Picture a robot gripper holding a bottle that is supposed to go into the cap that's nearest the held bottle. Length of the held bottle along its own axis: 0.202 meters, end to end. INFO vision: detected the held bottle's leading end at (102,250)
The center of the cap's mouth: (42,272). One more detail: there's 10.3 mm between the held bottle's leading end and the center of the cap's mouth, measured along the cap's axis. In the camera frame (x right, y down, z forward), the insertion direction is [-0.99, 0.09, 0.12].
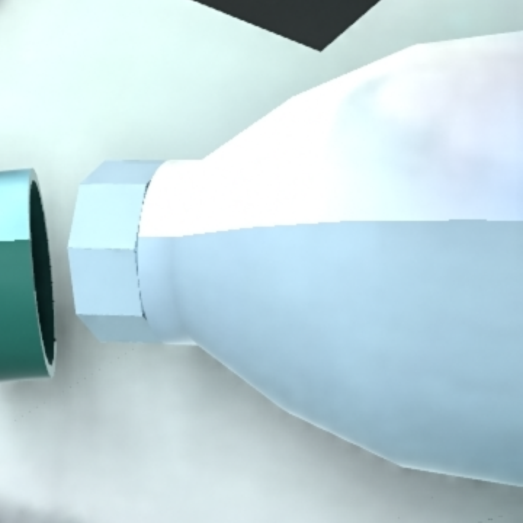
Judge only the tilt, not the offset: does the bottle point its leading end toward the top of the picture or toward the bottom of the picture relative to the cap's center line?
Up

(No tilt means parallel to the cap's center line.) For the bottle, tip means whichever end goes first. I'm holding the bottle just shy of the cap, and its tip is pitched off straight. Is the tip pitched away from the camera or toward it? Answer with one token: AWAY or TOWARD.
AWAY

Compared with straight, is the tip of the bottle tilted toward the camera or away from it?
The tip is tilted 18° away from the camera.

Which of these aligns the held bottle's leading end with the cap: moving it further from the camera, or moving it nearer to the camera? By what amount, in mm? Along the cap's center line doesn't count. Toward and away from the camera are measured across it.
Hard to tell from this view: probably between 1.0 mm further and 12.0 mm further. A closer look or another angle would help.
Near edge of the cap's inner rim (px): (33,273)
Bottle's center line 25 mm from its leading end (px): (250,253)
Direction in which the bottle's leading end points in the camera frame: [-0.91, -0.03, 0.41]
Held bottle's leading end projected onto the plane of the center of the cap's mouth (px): (38,256)
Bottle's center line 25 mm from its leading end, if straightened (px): (258,236)
